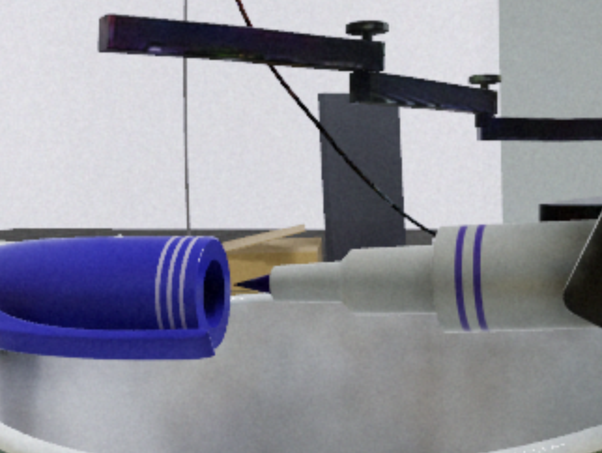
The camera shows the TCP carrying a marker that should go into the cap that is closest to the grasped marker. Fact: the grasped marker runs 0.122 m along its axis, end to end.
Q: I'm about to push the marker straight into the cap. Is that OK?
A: No. Swing the marker's back end 2 degrees toward the bottom of the picture and 8 degrees further from the camera, pivoting on its leading end. Then guide it straight in.
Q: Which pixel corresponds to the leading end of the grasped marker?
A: (231, 284)
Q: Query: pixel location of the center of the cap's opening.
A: (214, 293)
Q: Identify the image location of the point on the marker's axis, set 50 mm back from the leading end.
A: (545, 276)
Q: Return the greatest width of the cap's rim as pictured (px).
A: 69 px
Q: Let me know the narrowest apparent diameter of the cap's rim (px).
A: 22 px
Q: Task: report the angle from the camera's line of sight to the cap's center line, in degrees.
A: 71 degrees
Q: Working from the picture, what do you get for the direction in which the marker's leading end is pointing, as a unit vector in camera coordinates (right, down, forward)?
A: [-0.99, 0.05, 0.11]
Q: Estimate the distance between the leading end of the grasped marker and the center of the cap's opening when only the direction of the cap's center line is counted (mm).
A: 3 mm
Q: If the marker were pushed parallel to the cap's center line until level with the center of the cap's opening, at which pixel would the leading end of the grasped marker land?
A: (214, 284)
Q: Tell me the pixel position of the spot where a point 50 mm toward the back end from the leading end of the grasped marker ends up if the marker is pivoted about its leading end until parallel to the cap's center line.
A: (546, 289)
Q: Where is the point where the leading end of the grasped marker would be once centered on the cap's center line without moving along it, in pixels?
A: (230, 294)
